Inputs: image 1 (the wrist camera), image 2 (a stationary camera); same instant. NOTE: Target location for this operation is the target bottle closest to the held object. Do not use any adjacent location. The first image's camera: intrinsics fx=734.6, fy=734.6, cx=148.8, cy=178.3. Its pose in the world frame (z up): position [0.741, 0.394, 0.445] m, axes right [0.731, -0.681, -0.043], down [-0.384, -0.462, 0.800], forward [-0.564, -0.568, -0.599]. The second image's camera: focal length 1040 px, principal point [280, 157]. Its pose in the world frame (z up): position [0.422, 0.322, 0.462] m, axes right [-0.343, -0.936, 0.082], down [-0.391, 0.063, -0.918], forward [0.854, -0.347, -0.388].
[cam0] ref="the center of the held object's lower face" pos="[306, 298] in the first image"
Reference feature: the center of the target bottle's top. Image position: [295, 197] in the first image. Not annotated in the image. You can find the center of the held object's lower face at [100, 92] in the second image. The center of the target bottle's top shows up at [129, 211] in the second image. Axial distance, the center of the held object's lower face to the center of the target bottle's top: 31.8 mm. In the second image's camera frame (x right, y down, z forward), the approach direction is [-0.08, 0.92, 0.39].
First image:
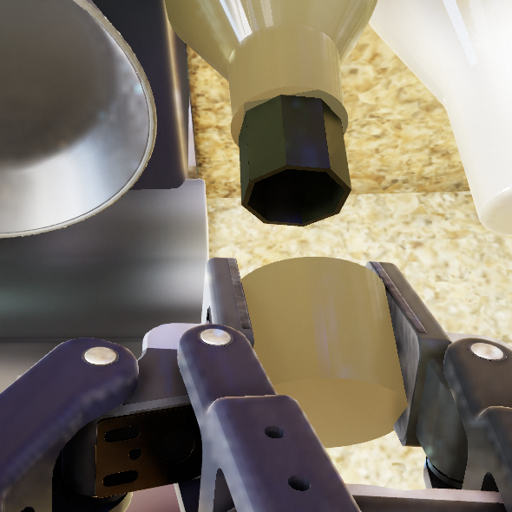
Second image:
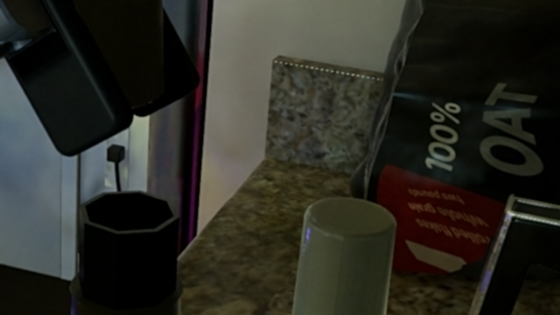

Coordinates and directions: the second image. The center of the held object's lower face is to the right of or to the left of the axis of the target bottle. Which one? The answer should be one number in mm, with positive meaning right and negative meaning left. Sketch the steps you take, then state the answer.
Leading end at [100, 92], target bottle at [129, 211]
Gap along the axis ≈ 31.8 mm
Pushed straight on, it lands at [98, 205]
Its miss has a component of 30.4 px left
Scale that way ≈ 3.84 px/mm
Offset = 30.4 / 3.84 = 7.9 mm
Answer: -7.9
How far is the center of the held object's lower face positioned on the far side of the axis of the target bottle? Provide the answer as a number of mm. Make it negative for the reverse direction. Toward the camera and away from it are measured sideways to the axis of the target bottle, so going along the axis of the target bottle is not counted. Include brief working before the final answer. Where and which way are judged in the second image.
The second image: leading end at [100, 92], target bottle at [129, 211]
The first image: leading end at [306, 298], target bottle at [295, 197]
Let g be the gap along the axis, d the offset away from the second image's camera, and s the offset to the right in the second image
s ≈ -7.9 mm
In the second image it looks 29.8 mm out along the axis: 0.9 g + 0.44 d + 0.01 s = 29.8
In the first image it looks 0.3 mm across the axis (right is positive): 0.95 d + 0.32 s = 0.3
Solving: g = 31.7 mm, d = 3.0 mm
Answer: 3.0
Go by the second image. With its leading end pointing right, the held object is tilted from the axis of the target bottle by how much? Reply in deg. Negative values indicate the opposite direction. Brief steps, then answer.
Leading end at [100, 92]
20 mm back along its center line: [97, 14]
If it were straight, that would be at [102, 15]
The difference has a component of 4.7 px left
At about 4.14 px/mm, that's 4.7 / 4.14 = 1.1 mm
Its back end leans asin(1.1 / 20) = 3° that way, so its leading end points right
Answer: 3
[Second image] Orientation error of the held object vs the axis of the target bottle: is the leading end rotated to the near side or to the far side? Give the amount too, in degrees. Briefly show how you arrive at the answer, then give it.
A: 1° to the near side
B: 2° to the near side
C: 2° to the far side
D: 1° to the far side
Leading end at [100, 92]
20 mm back along its center line: [97, 14]
If it were straight, that would be at [102, 15]
The difference has a component of 0.7 px to the far side
At about 1.11 px/mm, that's 0.7 / 1.11 = 0.6 mm
Its back end leans asin(0.6 / 20) = 2° that way, so its leading end points to the near side
Answer: B
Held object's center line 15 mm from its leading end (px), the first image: [313, 364]
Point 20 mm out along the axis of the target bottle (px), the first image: [302, 269]
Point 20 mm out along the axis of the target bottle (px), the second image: [131, 140]
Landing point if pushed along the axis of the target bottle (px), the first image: [294, 176]
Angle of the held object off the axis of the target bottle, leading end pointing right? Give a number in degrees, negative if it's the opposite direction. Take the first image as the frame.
-1
